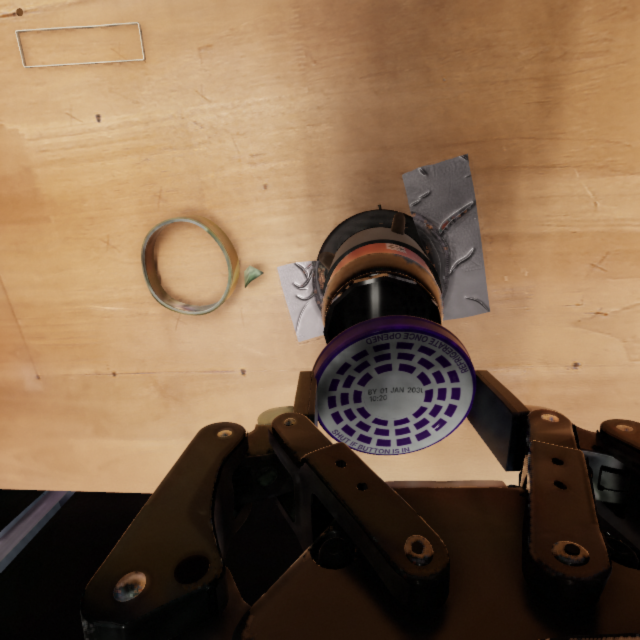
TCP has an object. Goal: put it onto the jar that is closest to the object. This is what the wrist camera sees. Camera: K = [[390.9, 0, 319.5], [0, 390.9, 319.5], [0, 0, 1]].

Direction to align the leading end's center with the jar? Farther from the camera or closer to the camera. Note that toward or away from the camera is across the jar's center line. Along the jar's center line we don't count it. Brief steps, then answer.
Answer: Leading end at (390, 385), jar at (382, 334)
Gap along the axis ≈ 40.7 mm
Pushed straight on, it lands at (387, 346)
Its miss has a component of 12.7 px farther from the camera
Scale that way ≈ 1.81 px/mm
Offset = 12.7 / 1.81 = 7.0 mm
Answer: Closer
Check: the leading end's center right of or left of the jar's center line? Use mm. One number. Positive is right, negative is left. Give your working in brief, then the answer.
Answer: Leading end at (390, 385), jar at (382, 334)
Gap along the axis ≈ 40.7 mm
Pushed straight on, it lands at (387, 346)
Its miss has a component of 3.9 px right
Scale that way ≈ 1.98 px/mm
Offset = 3.9 / 1.98 = 2.0 mm
Answer: 2.0
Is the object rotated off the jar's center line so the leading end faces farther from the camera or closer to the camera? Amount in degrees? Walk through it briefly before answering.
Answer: If it were straight, the object would be seen about 29° from end-on
It's seen about 40° from end-on
Its rear end leans 40 - 29 = 11° farther from the camera, so its leading end points closer to the camera
Answer: Closer, 11°
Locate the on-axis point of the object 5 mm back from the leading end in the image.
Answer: (392, 393)
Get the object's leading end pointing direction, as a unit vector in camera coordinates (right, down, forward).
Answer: [0.00, -0.49, 0.87]
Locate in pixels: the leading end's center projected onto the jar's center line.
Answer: (384, 370)
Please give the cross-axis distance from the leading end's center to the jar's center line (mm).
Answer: 7.3 mm
